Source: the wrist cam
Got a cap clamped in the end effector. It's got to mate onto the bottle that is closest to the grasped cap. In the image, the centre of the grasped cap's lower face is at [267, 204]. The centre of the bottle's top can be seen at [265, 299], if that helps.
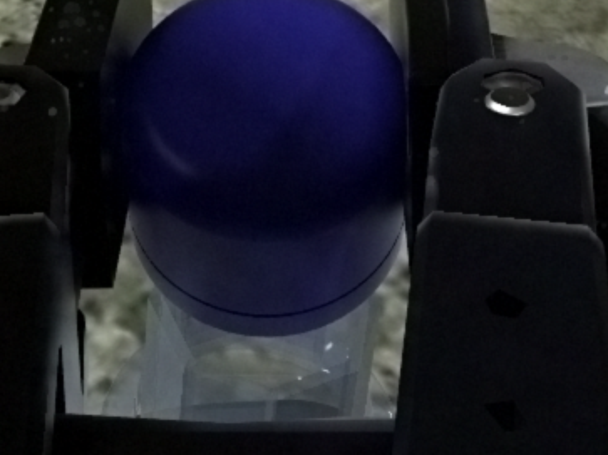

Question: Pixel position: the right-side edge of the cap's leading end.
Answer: [406, 216]
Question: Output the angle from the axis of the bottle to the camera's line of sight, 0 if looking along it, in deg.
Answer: 43
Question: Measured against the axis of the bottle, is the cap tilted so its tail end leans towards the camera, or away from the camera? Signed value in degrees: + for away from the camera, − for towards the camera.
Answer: -14
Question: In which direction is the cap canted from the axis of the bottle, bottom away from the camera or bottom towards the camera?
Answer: away
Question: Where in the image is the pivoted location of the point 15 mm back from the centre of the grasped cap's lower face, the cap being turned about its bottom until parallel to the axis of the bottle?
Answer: [279, 90]
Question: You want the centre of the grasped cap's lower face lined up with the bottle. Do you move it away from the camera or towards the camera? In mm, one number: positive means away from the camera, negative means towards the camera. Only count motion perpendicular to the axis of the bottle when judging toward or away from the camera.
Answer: -7.3
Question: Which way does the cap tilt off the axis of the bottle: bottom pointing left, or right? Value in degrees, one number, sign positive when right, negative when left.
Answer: 4
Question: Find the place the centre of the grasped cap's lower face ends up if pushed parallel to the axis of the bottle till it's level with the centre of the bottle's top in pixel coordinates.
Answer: [263, 244]
